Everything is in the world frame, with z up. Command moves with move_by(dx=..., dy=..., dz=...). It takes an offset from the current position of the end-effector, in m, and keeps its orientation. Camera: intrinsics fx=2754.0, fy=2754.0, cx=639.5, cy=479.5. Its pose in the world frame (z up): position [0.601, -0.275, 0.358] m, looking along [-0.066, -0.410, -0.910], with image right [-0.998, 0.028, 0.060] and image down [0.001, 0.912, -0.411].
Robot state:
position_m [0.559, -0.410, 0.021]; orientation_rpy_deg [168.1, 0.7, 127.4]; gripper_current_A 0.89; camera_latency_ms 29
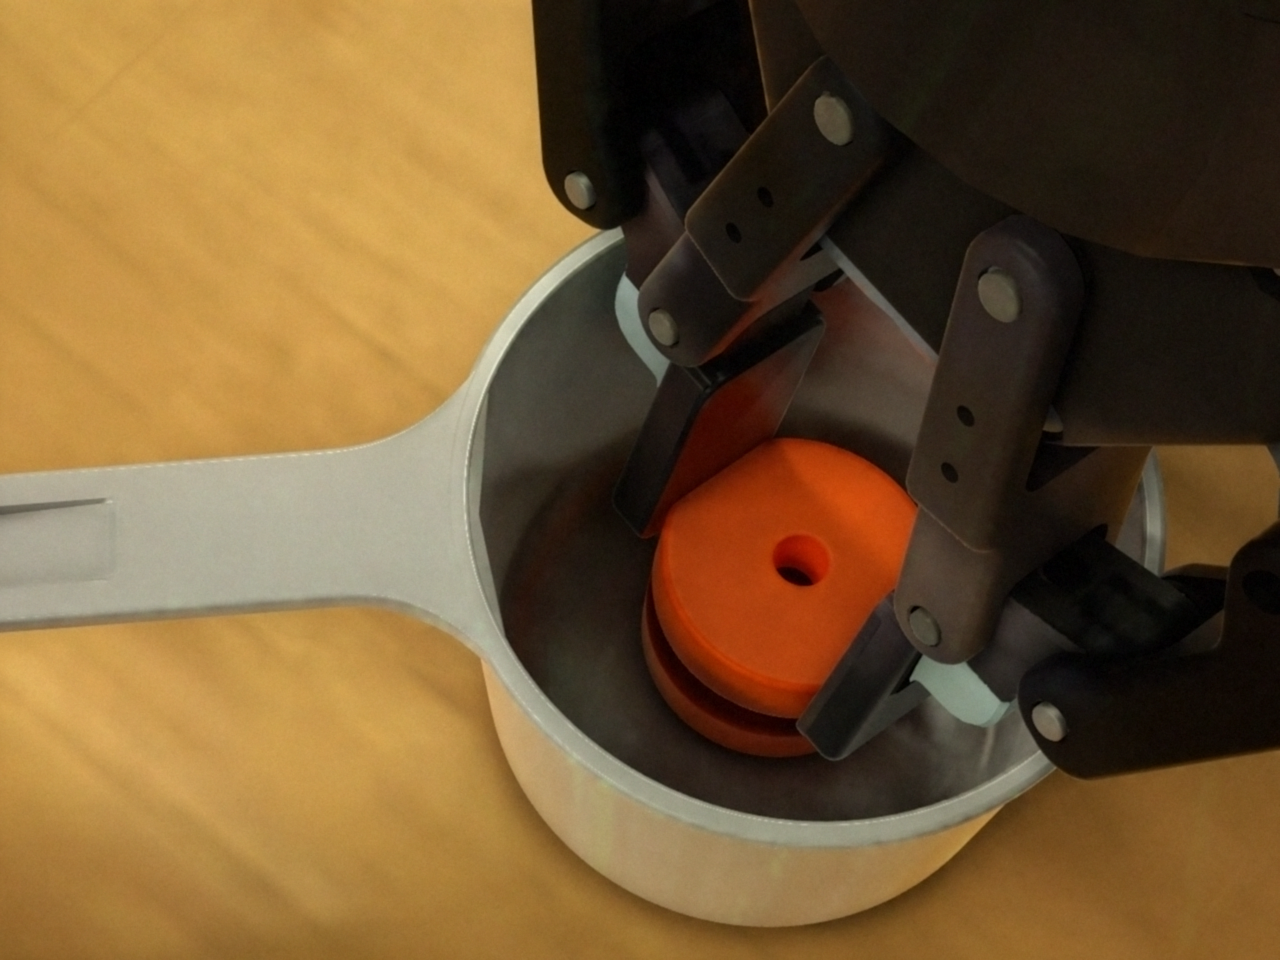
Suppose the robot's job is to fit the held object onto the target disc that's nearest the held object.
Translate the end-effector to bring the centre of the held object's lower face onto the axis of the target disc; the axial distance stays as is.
move_by(dx=0.000, dy=0.000, dz=0.000)

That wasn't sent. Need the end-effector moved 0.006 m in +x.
move_by(dx=0.006, dy=0.000, dz=0.000)

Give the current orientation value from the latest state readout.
[168.1, 0.7, 127.4]
